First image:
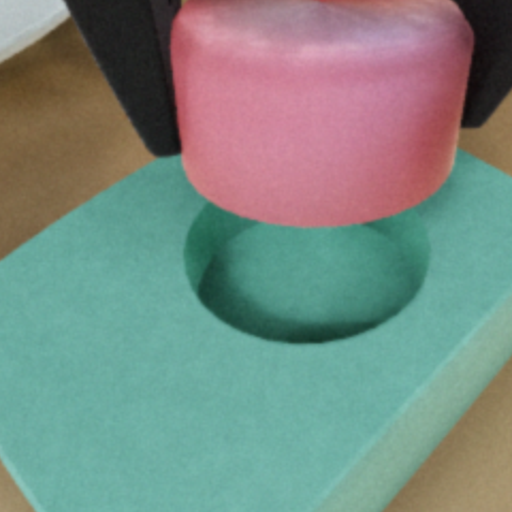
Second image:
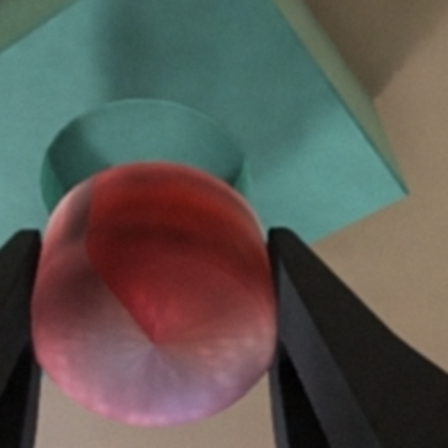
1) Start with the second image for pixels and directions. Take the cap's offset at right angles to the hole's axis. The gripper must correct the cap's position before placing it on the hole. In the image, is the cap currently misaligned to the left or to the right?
To the right
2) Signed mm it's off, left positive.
-1.7 mm
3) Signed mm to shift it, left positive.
1.7 mm
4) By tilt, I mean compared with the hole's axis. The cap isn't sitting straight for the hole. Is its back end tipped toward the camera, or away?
Toward
